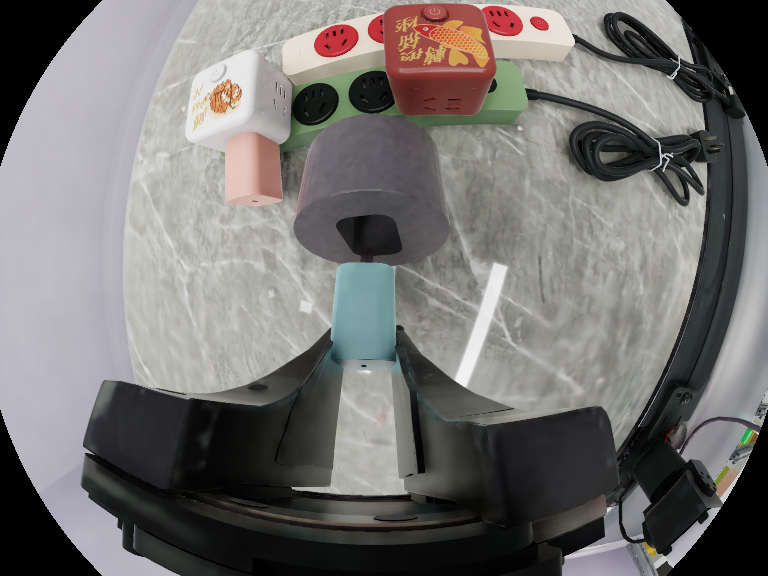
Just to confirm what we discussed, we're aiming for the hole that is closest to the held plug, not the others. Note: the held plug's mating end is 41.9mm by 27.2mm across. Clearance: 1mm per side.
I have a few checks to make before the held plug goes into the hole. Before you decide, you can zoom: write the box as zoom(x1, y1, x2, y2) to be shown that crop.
zoom(250, 160, 500, 410)
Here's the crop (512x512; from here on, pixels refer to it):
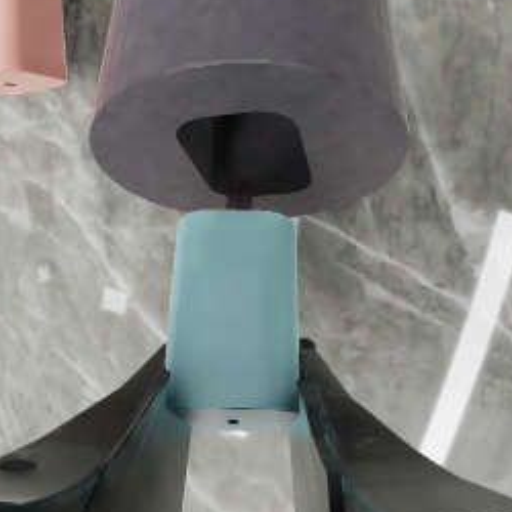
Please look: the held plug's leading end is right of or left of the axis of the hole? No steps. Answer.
left
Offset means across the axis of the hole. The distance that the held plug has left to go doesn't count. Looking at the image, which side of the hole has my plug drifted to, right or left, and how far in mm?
Left, 2.0 mm
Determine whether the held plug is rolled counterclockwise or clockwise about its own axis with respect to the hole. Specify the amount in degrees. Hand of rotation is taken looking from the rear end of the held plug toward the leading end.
12.6 degrees clockwise
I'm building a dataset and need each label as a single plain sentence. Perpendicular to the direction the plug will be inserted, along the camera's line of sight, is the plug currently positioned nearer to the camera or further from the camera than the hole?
It is positioned further from the camera.
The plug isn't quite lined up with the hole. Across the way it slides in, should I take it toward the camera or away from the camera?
toward
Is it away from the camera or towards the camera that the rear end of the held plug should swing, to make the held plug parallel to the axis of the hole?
away
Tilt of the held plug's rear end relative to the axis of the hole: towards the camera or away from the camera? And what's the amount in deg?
5.1 degrees towards
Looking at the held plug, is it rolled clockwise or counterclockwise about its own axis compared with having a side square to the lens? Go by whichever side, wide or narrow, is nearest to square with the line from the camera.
counterclockwise
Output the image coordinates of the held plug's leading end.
[240, 192]
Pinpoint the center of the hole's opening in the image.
[249, 160]
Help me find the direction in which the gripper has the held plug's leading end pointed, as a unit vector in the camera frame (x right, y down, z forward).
[0.01, -0.92, 0.39]
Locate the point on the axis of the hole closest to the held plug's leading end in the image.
[248, 182]
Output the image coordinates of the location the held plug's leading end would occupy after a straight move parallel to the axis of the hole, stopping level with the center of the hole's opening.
[241, 170]
